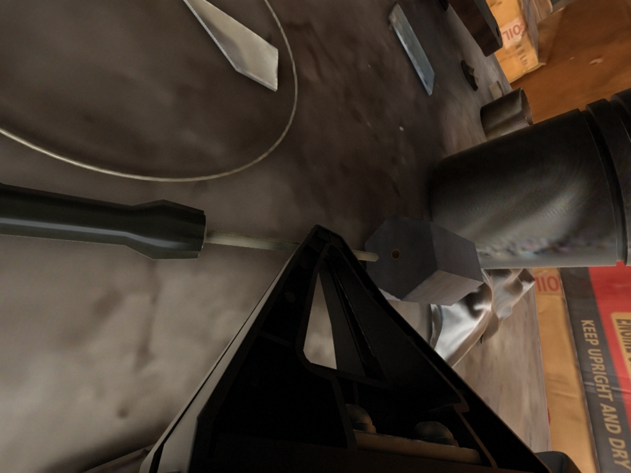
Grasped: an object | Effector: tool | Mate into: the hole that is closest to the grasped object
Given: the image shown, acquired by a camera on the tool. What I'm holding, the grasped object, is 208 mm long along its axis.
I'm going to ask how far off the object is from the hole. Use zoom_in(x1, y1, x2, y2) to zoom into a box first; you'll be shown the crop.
zoom_in(330, 200, 430, 300)
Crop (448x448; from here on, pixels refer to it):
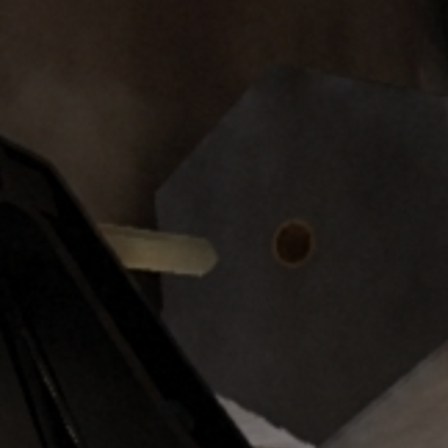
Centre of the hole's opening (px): [293, 243]
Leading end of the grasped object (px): [217, 258]
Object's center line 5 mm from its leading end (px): [187, 254]
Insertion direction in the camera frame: [0.79, 0.22, 0.57]
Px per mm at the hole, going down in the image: 8.7
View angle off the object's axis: 39 degrees
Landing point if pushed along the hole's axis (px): [288, 277]

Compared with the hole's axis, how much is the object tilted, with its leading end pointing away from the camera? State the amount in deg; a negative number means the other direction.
1

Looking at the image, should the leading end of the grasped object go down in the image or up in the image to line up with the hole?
Up

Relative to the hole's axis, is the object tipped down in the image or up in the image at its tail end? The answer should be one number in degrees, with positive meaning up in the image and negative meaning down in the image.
-5

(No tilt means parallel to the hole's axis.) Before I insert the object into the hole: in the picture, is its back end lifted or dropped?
Dropped
